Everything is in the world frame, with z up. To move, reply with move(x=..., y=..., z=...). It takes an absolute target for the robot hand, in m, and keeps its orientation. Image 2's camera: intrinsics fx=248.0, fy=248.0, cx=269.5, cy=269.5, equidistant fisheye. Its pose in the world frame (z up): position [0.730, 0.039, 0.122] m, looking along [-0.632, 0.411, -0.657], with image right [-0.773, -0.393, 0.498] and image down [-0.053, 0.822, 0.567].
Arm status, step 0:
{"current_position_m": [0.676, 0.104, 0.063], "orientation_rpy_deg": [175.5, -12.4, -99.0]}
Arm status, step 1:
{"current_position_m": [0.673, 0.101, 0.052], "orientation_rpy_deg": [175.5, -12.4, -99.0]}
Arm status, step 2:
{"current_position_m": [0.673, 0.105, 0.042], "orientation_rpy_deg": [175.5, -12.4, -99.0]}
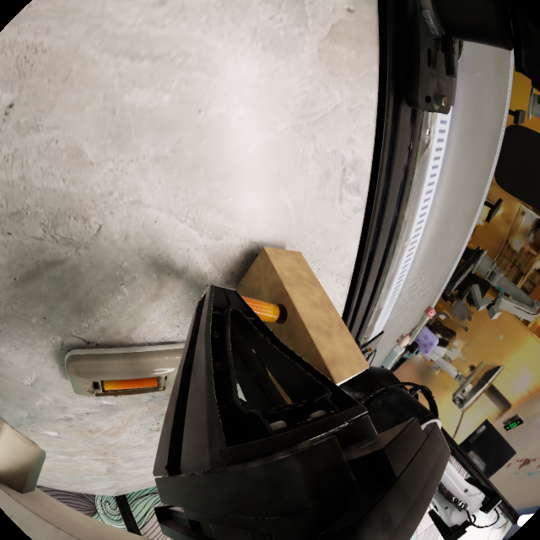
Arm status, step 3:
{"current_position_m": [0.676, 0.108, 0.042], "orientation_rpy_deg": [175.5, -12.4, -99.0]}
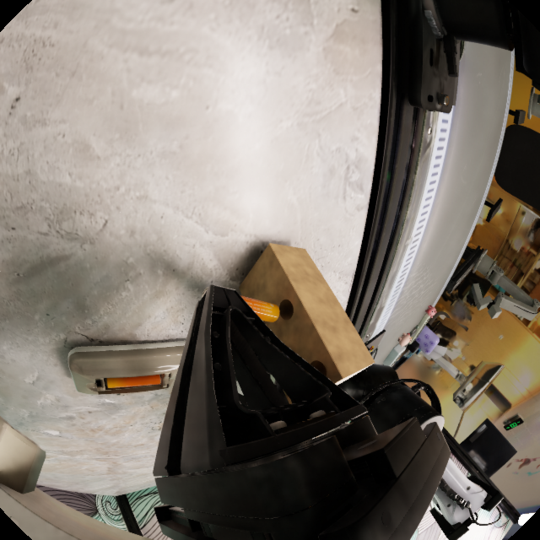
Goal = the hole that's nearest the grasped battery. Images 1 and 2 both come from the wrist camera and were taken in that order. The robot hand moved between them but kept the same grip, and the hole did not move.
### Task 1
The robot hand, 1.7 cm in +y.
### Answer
move(x=0.676, y=0.125, z=0.042)
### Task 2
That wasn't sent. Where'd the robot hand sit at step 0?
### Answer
[0.676, 0.104, 0.063]
